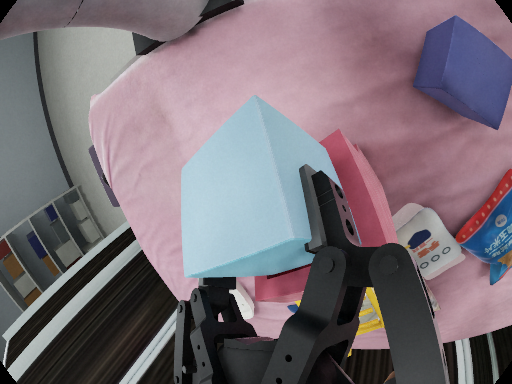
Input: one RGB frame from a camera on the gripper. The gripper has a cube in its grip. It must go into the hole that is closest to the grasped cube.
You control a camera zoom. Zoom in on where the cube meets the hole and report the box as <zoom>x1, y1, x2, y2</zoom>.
<zoom>180, 60, 470, 350</zoom>
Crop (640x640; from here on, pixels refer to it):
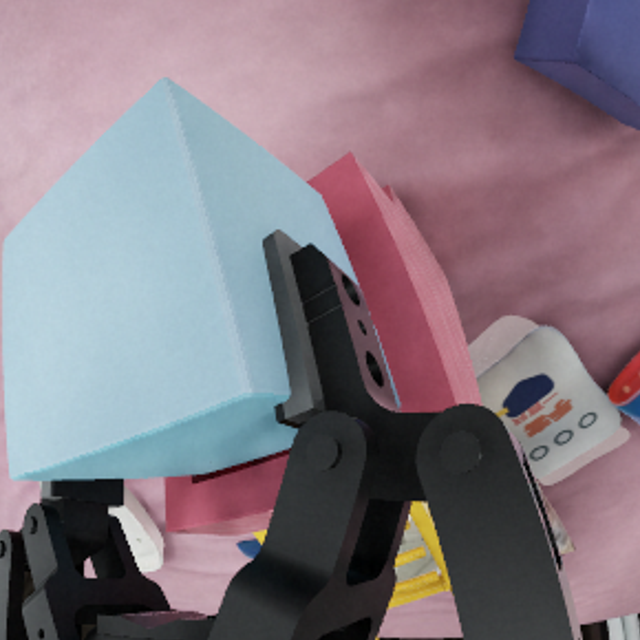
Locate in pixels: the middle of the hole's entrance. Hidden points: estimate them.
[263, 352]
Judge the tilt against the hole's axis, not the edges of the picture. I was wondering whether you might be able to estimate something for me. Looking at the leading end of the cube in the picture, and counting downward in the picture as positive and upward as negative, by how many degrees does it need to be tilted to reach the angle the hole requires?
+7°
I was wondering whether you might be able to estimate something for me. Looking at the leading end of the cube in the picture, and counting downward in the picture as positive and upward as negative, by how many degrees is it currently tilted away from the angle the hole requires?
-7°
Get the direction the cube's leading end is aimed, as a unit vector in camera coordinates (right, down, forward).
[0.70, 0.23, 0.67]
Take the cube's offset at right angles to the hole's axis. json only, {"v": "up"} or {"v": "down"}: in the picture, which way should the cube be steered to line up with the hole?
{"v": "down"}
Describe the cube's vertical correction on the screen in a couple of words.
Move it down
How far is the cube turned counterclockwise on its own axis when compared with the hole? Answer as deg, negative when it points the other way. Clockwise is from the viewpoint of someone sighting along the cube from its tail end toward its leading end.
-1
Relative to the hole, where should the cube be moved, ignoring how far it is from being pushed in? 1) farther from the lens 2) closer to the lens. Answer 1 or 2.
1
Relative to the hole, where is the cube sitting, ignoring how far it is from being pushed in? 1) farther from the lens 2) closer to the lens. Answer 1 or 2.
2
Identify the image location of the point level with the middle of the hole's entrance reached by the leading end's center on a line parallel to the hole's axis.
[277, 347]
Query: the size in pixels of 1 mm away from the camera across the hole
2.2
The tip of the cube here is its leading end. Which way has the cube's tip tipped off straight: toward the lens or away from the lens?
Away from the lens, by 8°.
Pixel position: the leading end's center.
[264, 340]
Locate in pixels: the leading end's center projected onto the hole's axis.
[250, 345]
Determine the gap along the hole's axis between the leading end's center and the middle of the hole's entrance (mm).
7.4
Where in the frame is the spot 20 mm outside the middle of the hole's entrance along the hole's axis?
[224, 332]
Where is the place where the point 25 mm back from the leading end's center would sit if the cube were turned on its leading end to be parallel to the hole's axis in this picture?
[210, 311]
